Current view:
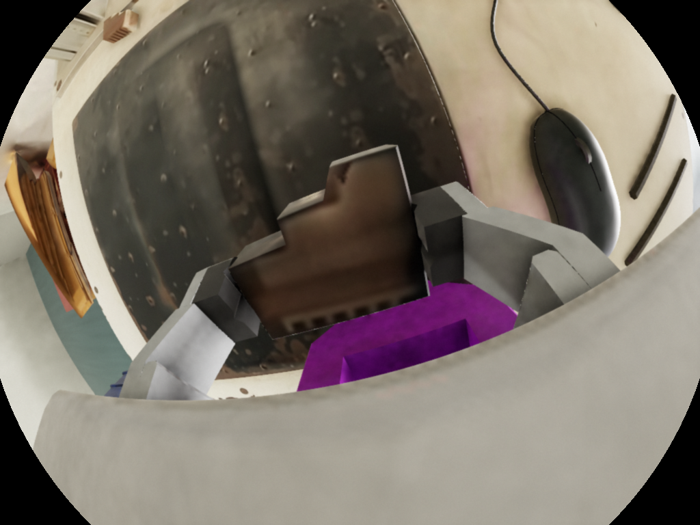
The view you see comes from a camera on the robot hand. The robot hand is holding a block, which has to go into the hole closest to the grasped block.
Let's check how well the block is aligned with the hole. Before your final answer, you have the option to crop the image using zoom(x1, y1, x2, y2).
zoom(290, 100, 640, 450)
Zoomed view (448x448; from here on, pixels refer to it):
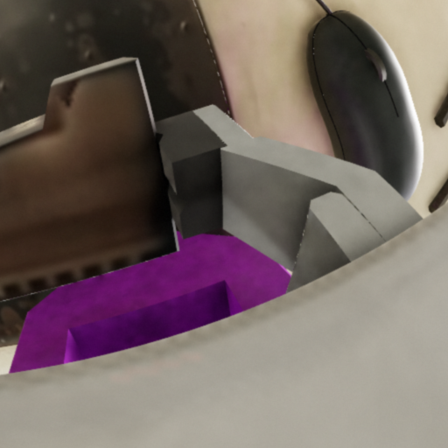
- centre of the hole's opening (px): (149, 324)
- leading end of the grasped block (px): (72, 263)
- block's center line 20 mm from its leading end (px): (41, 190)
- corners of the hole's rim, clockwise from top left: (68, 328), (224, 280), (245, 314), (63, 367)
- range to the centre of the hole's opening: 9.3 cm
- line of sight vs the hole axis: 49.6°
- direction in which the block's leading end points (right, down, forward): [0.32, 0.84, 0.43]
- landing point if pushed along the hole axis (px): (108, 343)
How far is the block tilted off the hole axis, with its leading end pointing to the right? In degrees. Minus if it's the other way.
-1.5
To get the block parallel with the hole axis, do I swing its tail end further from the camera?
yes
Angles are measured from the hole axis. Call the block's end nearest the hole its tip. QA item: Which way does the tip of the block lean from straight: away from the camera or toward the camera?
The tip leans 9.1° away from the camera.
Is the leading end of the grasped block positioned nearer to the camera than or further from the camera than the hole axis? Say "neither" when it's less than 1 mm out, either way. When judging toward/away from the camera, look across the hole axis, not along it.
neither
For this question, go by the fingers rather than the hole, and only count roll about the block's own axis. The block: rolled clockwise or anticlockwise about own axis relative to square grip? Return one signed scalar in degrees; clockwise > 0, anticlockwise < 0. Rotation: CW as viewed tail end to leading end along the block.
-0.4
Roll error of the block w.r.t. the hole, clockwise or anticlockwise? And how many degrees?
2.5° anticlockwise
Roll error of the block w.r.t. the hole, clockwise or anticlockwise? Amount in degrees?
2.5° anticlockwise
